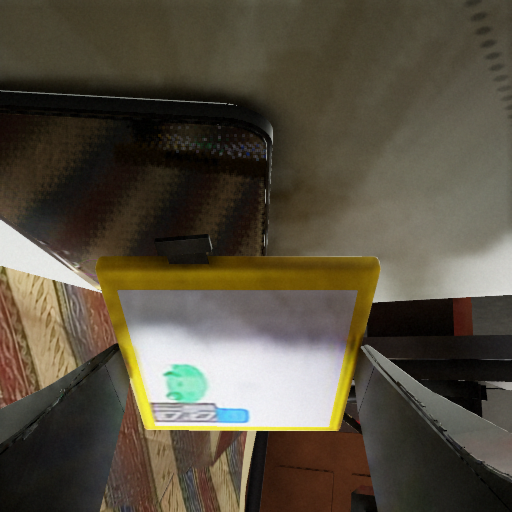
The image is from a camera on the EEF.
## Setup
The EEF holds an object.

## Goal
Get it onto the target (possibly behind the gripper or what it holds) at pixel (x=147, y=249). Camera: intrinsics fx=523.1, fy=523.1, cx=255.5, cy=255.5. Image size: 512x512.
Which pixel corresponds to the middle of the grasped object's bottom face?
(240, 352)
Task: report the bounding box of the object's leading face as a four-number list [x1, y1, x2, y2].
[94, 251, 379, 420]
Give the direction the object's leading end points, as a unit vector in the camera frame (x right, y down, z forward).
[0.01, -0.72, 0.70]
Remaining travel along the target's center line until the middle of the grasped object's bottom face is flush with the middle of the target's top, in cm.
2.8 cm
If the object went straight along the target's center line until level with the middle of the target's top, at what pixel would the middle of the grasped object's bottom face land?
(247, 256)
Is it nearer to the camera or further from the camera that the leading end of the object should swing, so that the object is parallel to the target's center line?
nearer
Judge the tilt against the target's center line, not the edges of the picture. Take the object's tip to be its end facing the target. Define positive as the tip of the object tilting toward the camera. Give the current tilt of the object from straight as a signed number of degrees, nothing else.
-28
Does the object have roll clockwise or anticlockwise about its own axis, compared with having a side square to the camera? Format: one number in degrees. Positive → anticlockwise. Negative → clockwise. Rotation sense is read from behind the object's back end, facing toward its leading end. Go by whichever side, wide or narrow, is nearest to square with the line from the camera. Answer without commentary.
2
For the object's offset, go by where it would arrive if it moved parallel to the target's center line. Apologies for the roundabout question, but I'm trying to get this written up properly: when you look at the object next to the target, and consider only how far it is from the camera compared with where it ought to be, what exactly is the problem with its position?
It's too close to the camera
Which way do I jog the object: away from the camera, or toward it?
away
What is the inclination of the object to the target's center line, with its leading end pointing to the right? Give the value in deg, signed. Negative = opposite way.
1
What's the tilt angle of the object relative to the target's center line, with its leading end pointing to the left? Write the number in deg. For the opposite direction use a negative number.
-1
